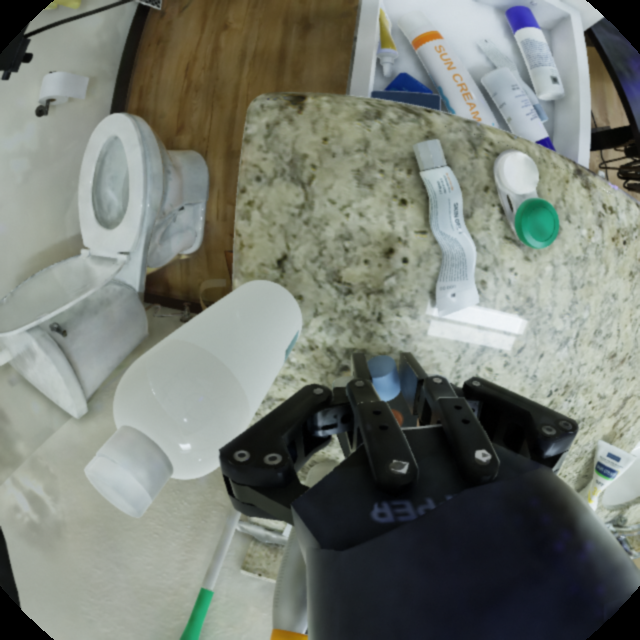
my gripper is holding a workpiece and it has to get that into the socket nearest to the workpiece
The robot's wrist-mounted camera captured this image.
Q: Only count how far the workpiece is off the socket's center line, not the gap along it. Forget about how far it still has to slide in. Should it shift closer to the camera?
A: Yes

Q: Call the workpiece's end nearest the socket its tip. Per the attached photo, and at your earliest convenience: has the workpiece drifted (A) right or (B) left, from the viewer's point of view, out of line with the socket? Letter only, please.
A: A

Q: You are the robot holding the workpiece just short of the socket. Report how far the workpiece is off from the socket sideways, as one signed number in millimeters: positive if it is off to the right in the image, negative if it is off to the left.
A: +4.5 mm

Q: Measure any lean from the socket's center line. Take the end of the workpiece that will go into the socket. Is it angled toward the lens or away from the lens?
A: Away from the lens
